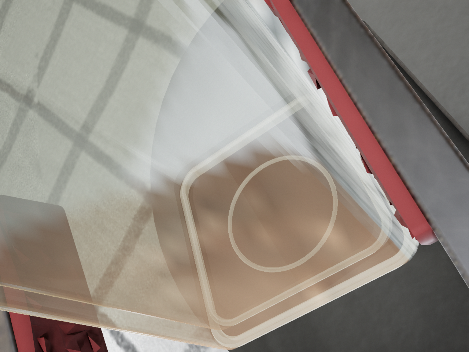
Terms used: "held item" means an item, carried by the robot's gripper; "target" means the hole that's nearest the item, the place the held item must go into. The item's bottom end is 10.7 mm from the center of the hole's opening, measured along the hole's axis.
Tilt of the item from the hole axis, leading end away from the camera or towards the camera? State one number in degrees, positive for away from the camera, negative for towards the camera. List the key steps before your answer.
If it were straight, the item would be seen about 26° from end-on
It's seen about 36° from end-on
Its back end leans 36 - 26 = 10° away from the camera, so its leading end points towards the camera
So: -10
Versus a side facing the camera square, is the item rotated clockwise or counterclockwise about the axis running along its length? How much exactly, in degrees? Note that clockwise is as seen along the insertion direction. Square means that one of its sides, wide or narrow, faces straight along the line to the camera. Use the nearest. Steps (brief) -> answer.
Across its leading end, its midline runs from (198, 260) to (375, 155)
Square to the camera, that would run from (218, 298) to (342, 125)
So it's rolled about 28° clockwise
So: clockwise, 28 degrees
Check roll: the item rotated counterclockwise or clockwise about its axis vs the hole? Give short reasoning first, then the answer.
Across its leading end, its midline runs from (198, 260) to (375, 155)
Matched to the hole, that would run from (200, 268) to (369, 147)
So it's rolled about 6° clockwise
So: clockwise
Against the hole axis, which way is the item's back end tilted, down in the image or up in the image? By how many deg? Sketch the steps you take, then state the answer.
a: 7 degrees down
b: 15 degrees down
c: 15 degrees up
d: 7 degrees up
Leading end at (280, 211)
50 mm back along its center line: (144, 113)
If it were straight, that would be at (148, 193)
The difference has a component of 74.6 px up in the image
At about 5.9 px/mm, that's 74.6 / 5.9 = 12.6 mm
Its back end leans asin(12.6 / 50) = 15° that way, so its leading end points down in the image
So: c
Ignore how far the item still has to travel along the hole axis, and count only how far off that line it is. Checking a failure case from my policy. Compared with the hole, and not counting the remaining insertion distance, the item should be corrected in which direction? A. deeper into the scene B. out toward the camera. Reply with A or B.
B
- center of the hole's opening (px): (331, 152)
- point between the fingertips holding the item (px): (141, 116)
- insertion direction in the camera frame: [0.51, 0.12, 0.85]
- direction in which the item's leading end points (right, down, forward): [0.55, 0.40, 0.73]
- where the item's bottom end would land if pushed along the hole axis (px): (297, 214)
